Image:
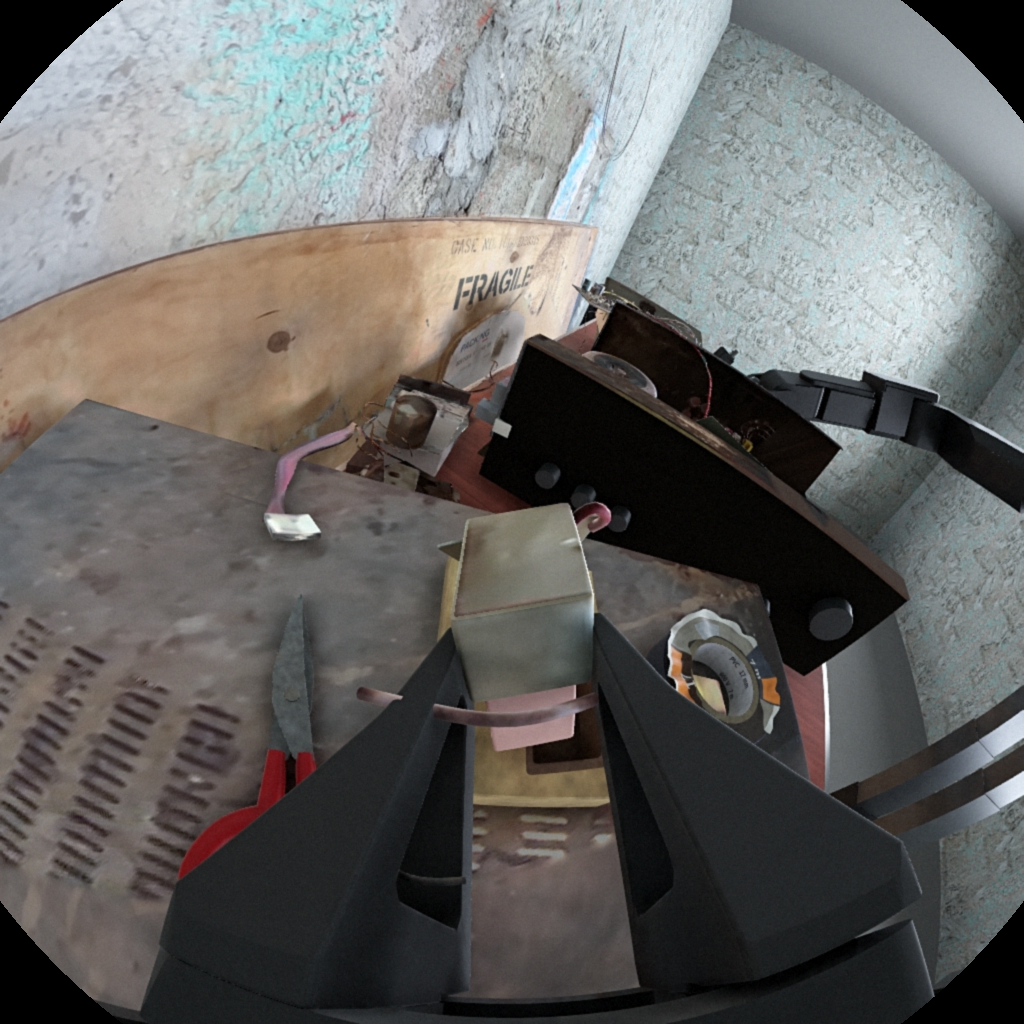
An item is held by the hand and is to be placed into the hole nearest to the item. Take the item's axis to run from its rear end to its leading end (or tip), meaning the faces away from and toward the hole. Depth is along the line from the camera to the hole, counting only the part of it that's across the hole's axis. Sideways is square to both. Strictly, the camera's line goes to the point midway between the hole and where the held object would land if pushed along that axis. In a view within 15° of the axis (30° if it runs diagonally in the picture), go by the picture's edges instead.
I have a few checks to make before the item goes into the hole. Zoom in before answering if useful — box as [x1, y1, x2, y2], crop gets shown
[360, 500, 750, 890]
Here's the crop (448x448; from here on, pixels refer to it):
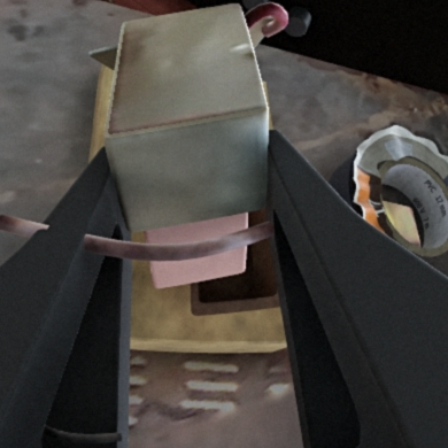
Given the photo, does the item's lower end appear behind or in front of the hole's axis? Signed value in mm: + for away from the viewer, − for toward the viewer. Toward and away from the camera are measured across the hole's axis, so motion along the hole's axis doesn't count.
-11.9
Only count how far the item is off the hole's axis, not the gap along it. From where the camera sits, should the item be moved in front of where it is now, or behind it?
behind
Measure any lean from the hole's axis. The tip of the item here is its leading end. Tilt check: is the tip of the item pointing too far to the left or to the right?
right
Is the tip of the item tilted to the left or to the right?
The tip is tilted to the right.
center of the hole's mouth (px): (235, 236)
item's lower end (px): (197, 223)
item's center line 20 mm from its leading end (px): (189, 168)
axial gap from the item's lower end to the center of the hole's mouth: 9.8 mm
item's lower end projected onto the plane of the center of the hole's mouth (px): (183, 236)
